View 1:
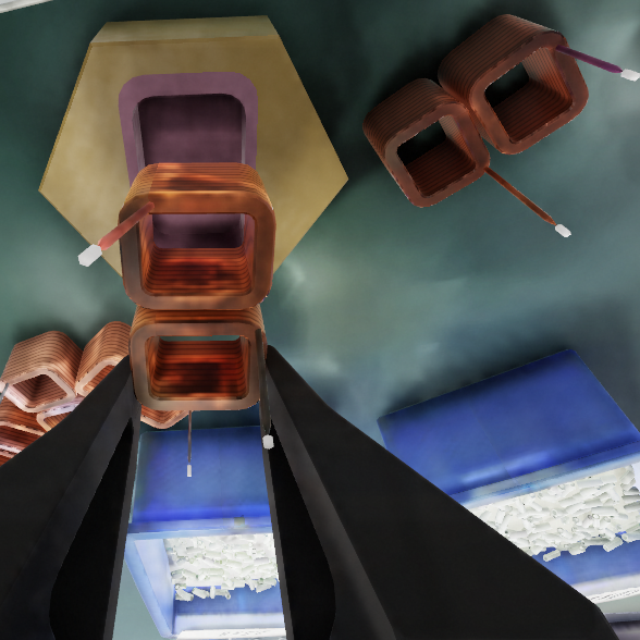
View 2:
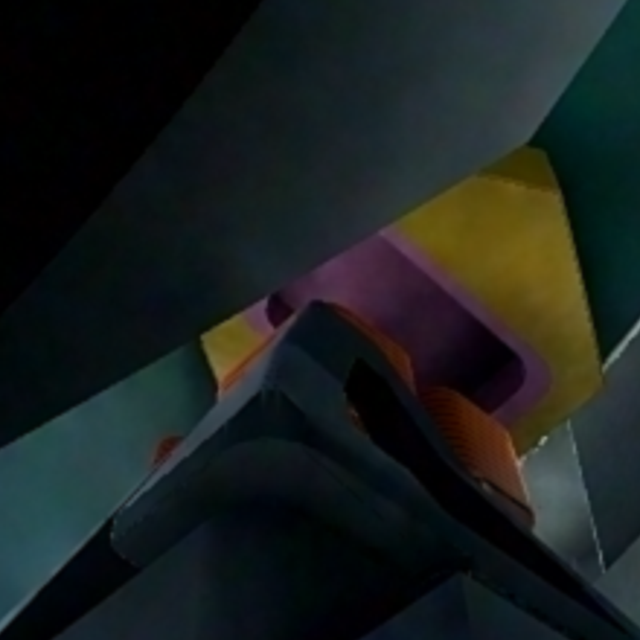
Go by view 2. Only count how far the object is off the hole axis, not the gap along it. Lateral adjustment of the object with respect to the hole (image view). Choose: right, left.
Right
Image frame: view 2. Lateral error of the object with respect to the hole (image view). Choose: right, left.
Left
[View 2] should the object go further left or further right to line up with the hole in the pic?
further right
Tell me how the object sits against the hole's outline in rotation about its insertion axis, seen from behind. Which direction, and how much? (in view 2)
Clockwise, 2 degrees
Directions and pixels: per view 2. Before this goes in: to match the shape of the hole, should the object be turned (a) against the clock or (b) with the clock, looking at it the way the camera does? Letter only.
a
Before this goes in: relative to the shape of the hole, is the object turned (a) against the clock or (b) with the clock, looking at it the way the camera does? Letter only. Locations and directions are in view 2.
b
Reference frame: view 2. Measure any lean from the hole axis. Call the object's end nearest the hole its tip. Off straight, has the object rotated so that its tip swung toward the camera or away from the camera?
Toward the camera
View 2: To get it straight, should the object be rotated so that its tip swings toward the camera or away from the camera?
Away from the camera
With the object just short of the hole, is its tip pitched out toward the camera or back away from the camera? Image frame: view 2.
Out toward the camera
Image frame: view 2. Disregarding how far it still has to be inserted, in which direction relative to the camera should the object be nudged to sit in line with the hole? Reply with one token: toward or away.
away
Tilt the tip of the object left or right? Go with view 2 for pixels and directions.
Right
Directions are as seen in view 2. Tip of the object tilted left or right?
Left
